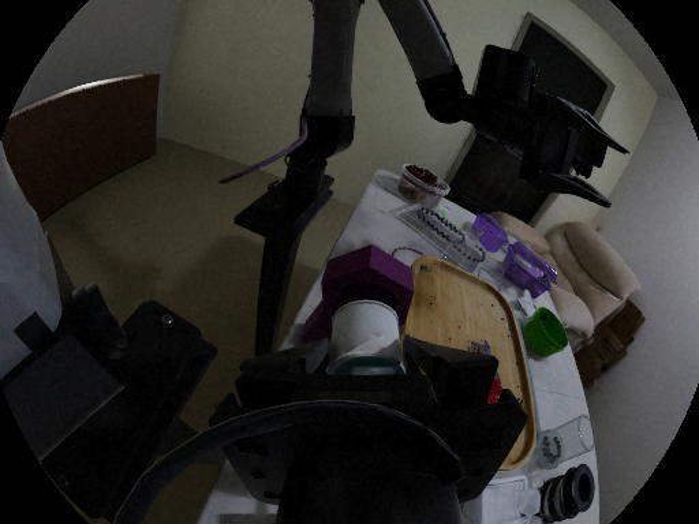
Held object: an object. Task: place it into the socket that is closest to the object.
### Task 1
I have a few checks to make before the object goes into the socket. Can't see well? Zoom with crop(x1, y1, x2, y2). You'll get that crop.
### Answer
crop(310, 240, 460, 390)
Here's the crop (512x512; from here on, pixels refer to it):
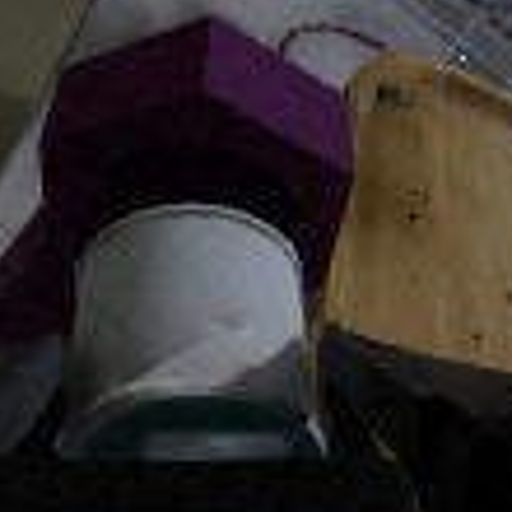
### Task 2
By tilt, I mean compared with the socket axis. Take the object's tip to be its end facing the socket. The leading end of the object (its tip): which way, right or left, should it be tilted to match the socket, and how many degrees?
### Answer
Right, 5°
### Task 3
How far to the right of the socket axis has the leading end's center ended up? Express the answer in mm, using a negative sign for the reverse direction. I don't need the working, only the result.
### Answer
1
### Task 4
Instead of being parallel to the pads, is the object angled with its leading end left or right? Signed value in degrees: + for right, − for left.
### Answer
0
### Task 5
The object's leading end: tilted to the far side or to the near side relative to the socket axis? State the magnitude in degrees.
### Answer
6 degrees to the far side
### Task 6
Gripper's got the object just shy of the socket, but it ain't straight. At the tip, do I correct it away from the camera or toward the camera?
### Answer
Toward
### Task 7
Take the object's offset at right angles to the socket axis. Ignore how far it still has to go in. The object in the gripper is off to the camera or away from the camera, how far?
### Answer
To the camera, 5 mm.
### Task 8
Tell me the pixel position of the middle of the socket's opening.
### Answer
[190, 223]
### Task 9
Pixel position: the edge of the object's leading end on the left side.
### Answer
[74, 279]
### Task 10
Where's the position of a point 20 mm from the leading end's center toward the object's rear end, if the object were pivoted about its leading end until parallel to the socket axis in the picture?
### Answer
[178, 364]
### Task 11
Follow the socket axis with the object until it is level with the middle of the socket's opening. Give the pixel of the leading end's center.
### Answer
[197, 208]
